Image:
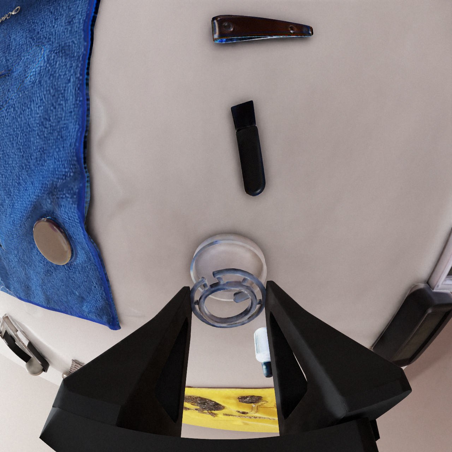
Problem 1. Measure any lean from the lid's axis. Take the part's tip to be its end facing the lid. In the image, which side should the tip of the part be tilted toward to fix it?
Right

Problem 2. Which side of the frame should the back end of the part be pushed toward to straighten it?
Left

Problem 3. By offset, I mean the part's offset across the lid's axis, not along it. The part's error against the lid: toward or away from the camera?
Toward
